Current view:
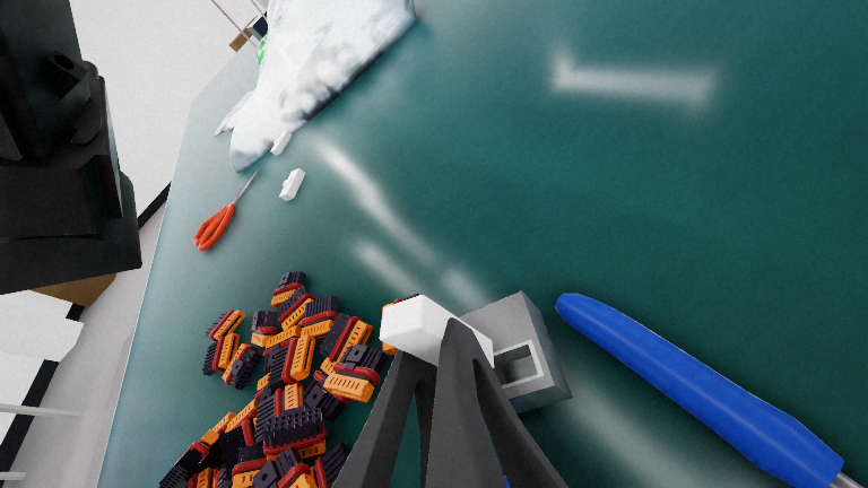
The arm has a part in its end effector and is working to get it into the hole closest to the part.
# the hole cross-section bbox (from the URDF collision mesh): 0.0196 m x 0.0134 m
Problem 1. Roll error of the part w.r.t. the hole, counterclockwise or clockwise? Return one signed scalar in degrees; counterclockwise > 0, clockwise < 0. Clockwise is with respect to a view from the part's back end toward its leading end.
-9
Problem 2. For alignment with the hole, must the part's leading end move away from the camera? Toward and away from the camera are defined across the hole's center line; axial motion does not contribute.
no
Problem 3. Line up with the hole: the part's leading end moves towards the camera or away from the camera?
towards
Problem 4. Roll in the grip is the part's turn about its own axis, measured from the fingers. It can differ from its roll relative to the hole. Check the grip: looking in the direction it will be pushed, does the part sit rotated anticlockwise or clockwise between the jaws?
It sits rotated clockwise between the jaws.
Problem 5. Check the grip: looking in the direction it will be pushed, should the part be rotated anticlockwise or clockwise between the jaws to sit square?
It should be rotated anticlockwise between the jaws.
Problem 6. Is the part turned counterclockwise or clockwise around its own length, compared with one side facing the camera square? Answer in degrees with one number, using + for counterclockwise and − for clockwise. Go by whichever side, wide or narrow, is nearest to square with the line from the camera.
34
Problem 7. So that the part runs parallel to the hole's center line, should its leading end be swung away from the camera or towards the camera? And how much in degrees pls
5° away
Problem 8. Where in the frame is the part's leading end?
(475, 358)
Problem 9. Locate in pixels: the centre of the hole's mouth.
(512, 365)
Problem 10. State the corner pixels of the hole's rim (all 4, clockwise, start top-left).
(489, 357), (528, 343), (538, 374), (496, 387)
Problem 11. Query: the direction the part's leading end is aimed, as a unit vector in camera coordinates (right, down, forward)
[0.60, 0.51, 0.62]
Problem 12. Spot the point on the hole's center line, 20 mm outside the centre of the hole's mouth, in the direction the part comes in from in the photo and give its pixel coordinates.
(493, 353)
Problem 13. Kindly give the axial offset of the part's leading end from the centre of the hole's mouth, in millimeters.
18
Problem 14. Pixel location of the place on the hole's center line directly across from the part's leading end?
(495, 354)
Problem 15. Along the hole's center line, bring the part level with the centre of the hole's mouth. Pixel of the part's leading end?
(493, 368)
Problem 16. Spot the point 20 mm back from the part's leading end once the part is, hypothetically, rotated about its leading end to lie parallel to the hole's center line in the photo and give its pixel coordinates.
(451, 345)
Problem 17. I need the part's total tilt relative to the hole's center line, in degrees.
5
